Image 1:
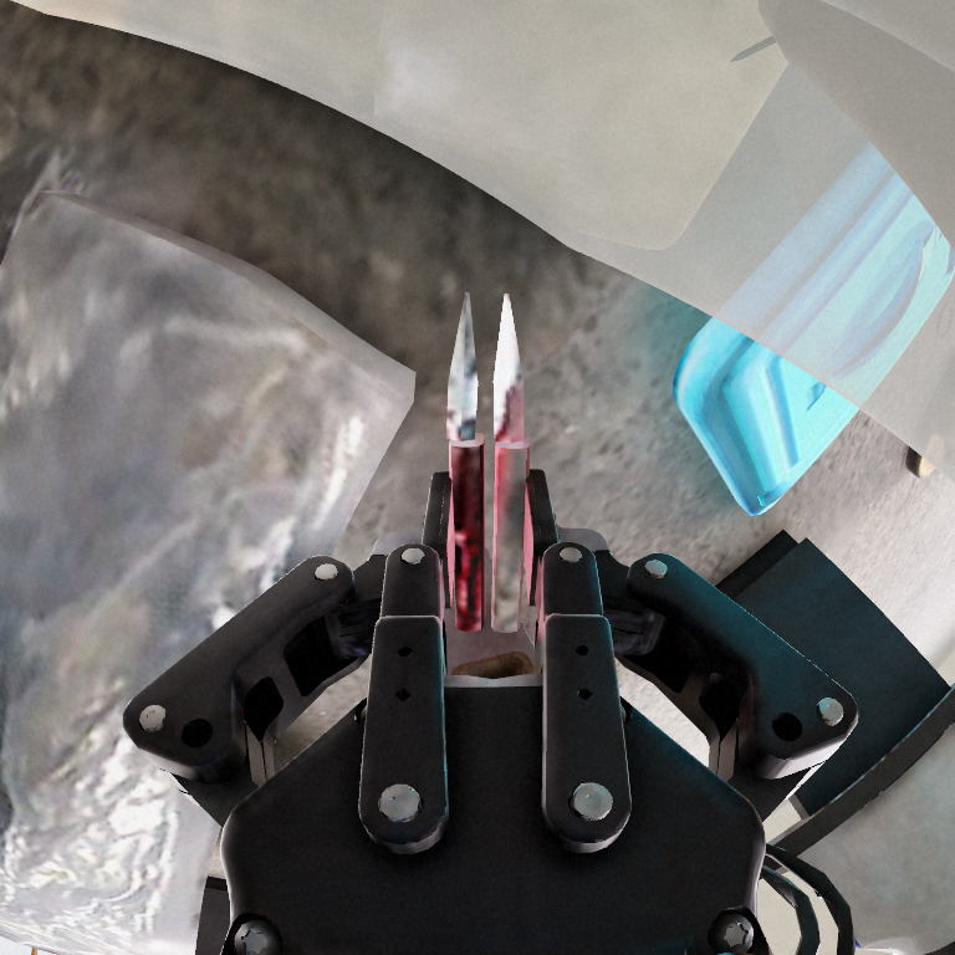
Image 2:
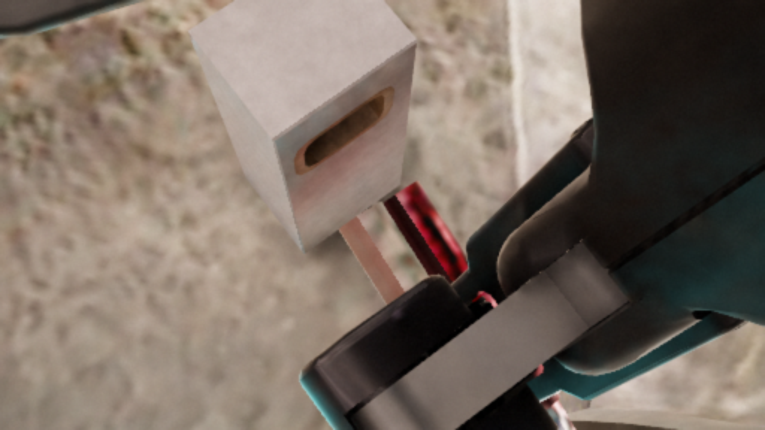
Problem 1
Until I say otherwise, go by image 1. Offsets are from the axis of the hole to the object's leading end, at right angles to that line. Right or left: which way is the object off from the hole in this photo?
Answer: It's off to the left.
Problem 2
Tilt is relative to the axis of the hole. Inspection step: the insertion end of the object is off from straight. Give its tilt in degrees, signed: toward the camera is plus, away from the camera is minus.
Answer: 12°
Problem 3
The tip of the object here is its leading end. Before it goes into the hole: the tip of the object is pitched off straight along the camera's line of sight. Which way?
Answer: Toward the lens
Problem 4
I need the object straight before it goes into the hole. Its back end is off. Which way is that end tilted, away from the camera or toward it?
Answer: Away from the camera.
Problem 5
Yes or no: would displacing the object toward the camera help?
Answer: Yes
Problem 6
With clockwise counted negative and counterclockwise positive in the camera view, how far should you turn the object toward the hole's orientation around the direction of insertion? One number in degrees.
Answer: +18°
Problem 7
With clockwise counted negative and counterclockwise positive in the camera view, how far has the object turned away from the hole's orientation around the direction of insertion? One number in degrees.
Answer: -18°
